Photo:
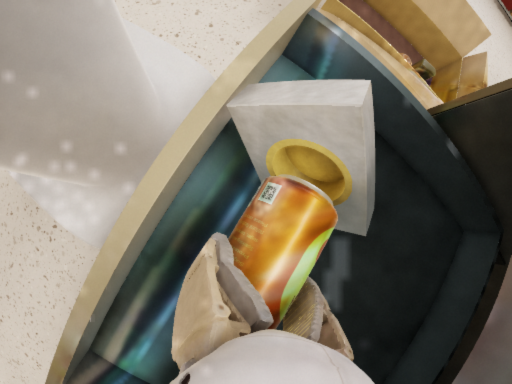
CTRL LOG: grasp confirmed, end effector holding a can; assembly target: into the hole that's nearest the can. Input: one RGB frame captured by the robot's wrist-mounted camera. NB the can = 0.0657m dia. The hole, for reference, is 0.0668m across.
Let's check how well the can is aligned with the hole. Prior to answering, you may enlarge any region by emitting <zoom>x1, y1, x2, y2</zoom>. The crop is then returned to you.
<zoom>220, 110, 430, 320</zoom>
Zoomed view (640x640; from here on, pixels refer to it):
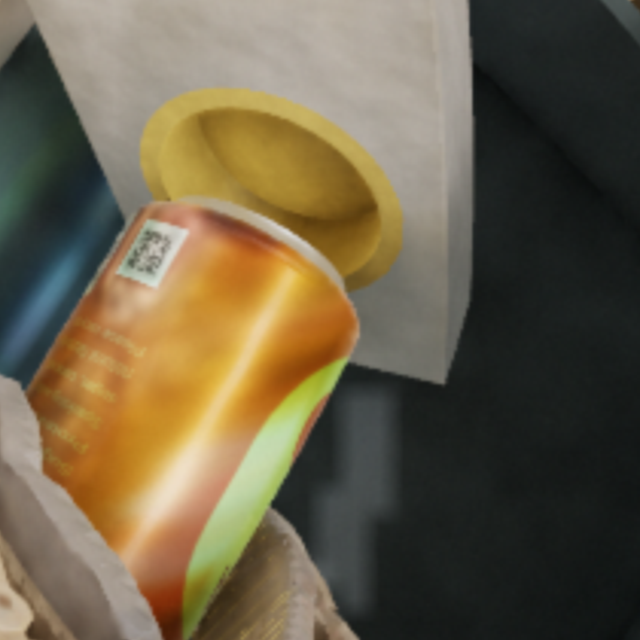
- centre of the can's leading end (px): [260, 248]
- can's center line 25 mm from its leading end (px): [214, 332]
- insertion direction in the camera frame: [0.48, -0.73, 0.49]
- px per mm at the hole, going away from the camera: 2.2
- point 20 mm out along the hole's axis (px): [238, 254]
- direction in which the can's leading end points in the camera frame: [0.51, -0.84, 0.19]
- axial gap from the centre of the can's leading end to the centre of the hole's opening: 20.0 mm
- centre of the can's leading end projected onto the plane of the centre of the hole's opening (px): [287, 194]
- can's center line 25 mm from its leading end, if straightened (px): [220, 324]
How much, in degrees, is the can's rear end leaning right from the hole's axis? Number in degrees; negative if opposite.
-1
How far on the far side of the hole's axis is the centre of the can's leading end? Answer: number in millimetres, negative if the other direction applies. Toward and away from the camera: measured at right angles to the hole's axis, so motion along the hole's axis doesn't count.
-7.3
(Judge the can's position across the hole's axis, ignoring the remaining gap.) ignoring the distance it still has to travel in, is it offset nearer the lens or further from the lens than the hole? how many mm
nearer the lens, 7.3 mm
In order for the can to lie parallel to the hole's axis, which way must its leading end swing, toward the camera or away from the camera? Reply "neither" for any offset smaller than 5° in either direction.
away
